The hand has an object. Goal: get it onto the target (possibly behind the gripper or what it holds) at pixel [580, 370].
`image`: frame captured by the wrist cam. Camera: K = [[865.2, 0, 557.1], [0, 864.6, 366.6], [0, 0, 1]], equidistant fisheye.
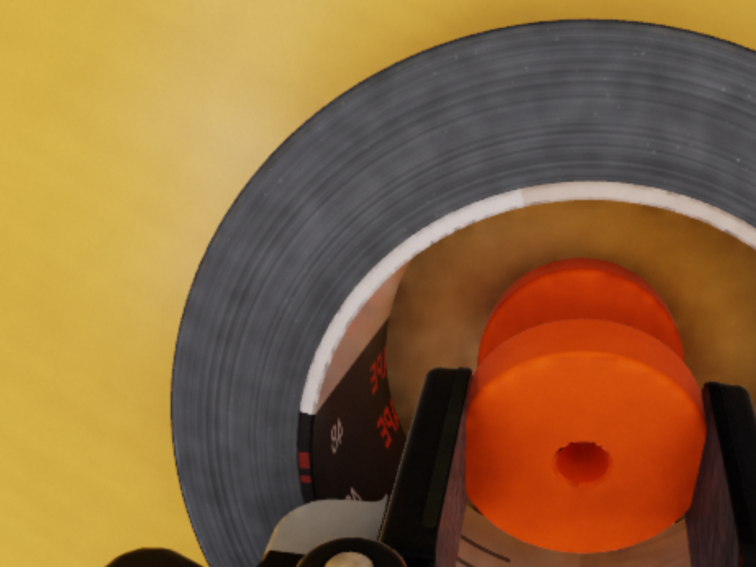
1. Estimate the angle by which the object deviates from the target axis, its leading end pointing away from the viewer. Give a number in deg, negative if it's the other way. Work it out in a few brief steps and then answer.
If it were straight, the object would be seen about 23° from end-on
It's seen about 36° from end-on
Its back end leans 36 - 23 = 13° away from the viewer, so its leading end points toward the viewer
Answer: -13

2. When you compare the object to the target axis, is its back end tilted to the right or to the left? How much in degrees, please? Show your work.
Leading end at x=582, y=422
10 mm back along its center line: x=582, y=464
If it were straight, that would be at x=583, y=450
The difference has a component of 0.5 px to the left
At about 7.25 px/mm, that's 0.5 / 7.25 = 0.1 mm
Its back end leans asin(0.1 / 10) = 1° that way, so its leading end points to the right
Answer: 1 degree left

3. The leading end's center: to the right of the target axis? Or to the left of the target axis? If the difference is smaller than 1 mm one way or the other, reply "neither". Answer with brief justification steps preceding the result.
Leading end at x=582, y=422, target at x=580, y=370
Gap along the axis ≈ 22.5 mm
Pushed straight on, it lands at x=582, y=371
Its miss has a component of 2.0 px to the right
Scale that way ≈ 5.81 px/mm
Offset = 2.0 / 5.81 = 0.3 mm
Answer: neither
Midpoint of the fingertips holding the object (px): x=582, y=429
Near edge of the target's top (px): x=580, y=268
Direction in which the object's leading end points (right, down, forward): [0.03, -0.54, 0.84]
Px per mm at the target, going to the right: 5.8
